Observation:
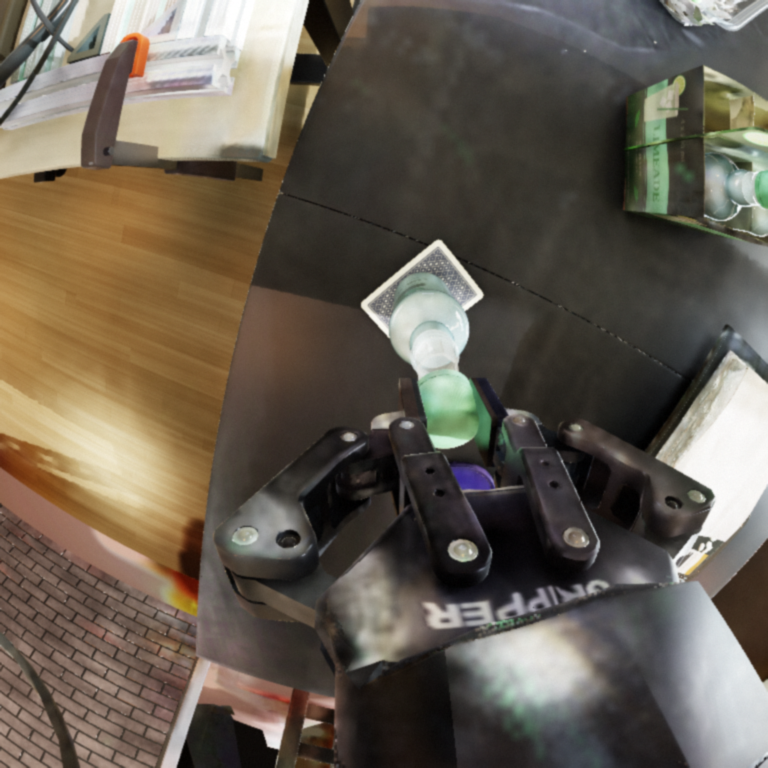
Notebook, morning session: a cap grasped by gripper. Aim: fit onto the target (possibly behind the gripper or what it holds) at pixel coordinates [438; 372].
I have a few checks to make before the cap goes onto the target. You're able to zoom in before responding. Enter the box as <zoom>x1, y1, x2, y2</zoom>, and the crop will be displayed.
<zoom>360, 310, 510, 460</zoom>
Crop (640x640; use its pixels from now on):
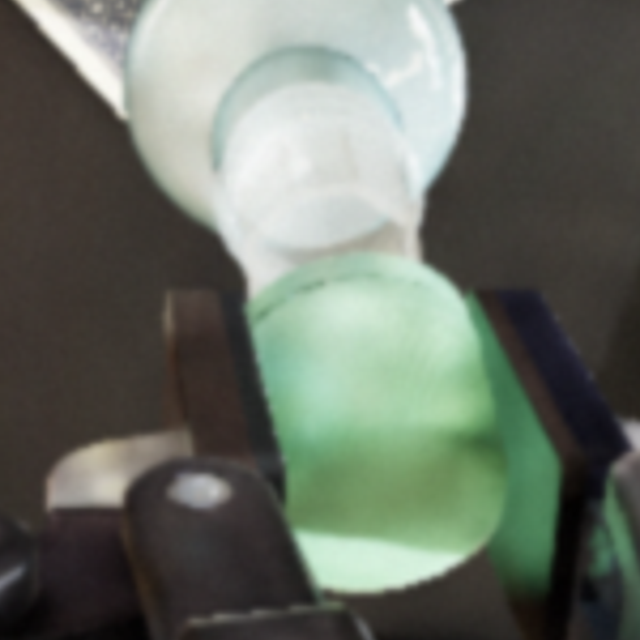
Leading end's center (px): [349, 343]
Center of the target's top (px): [333, 267]
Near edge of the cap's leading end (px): [330, 254]
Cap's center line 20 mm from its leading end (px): [377, 493]
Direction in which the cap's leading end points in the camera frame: [-0.03, -0.68, 0.73]
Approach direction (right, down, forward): [0.04, -0.42, 0.91]
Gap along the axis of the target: 15.4 mm
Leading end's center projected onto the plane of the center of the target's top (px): [337, 283]

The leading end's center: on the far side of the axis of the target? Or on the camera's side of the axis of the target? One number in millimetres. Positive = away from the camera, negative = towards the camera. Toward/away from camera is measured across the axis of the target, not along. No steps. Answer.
1.9

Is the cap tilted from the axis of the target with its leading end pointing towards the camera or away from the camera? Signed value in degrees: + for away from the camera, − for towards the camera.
-19

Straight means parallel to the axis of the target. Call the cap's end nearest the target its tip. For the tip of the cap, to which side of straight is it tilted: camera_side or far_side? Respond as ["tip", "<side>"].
["tip", "camera_side"]
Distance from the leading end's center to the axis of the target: 1.9 mm
